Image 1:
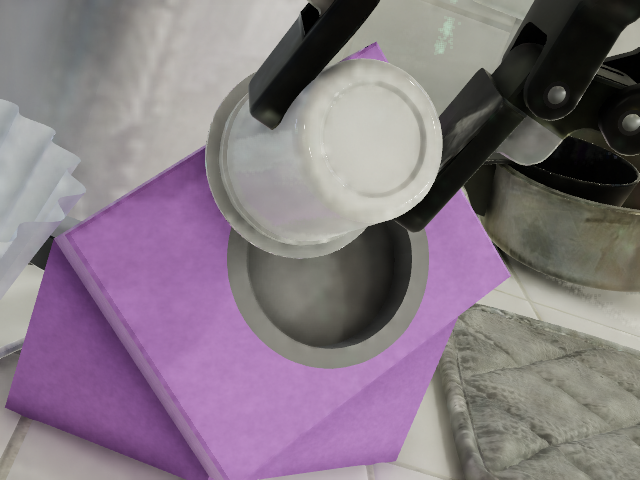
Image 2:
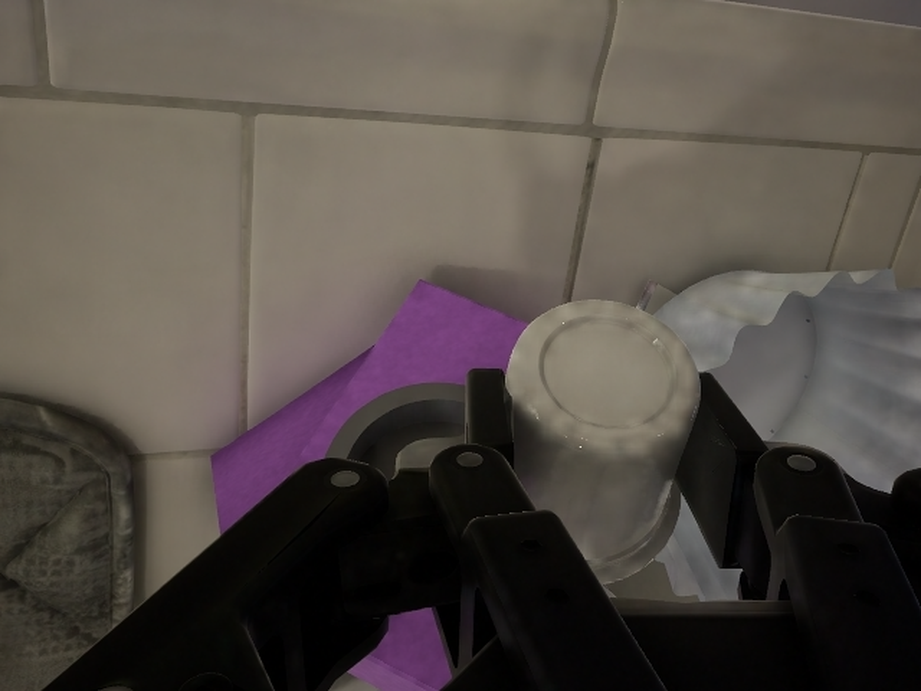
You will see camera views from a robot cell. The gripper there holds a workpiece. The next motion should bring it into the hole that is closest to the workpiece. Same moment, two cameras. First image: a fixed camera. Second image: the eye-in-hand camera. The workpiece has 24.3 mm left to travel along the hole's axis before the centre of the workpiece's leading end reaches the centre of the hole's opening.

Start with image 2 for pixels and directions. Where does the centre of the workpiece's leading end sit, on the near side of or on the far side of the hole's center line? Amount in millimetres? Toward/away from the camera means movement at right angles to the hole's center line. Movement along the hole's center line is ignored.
4.2 mm to the near side

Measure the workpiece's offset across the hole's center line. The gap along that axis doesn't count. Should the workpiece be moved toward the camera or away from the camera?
away from the camera

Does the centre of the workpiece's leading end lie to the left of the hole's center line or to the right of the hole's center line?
right

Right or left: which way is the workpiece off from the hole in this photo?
It's off to the right.
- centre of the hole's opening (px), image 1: x=331, y=259
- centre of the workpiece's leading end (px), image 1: x=298, y=160
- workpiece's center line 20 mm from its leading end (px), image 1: x=329, y=152
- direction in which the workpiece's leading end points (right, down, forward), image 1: [-0.38, 0.04, 0.93]
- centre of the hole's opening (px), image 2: x=440, y=482
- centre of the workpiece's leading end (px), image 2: x=570, y=480
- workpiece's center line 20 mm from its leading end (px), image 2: x=585, y=436
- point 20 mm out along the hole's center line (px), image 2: x=443, y=444
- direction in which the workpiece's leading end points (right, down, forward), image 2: [-0.05, 0.59, 0.81]
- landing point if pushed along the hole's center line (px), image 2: x=554, y=524
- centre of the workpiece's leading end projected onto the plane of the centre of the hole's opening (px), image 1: x=268, y=170
